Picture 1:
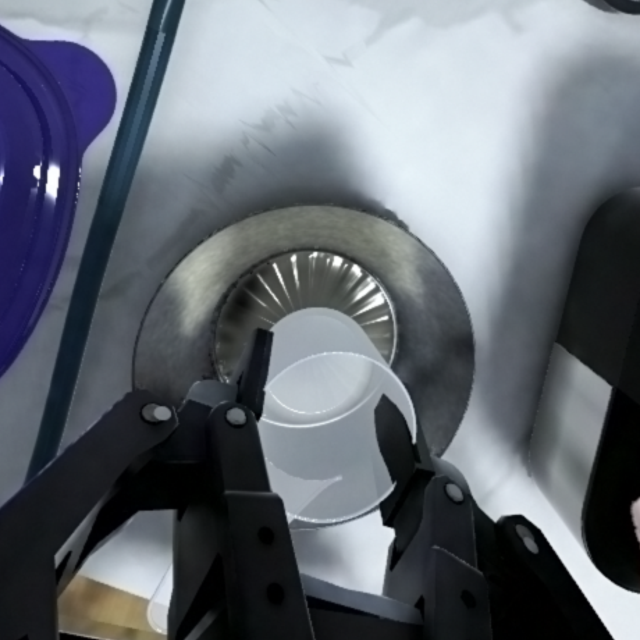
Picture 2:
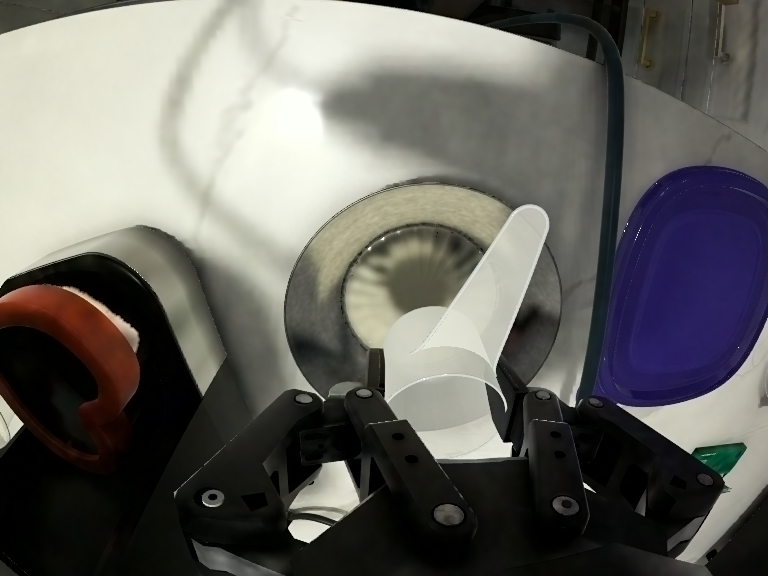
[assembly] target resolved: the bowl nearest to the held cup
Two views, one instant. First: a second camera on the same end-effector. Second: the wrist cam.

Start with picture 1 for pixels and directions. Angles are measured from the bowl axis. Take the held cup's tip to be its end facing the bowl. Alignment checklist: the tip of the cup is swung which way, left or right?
left
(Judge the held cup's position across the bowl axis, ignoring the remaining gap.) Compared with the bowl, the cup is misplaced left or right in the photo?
Right
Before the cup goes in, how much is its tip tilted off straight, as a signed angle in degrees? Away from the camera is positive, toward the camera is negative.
+4°
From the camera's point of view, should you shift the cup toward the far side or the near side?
The far side
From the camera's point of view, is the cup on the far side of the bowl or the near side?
The near side
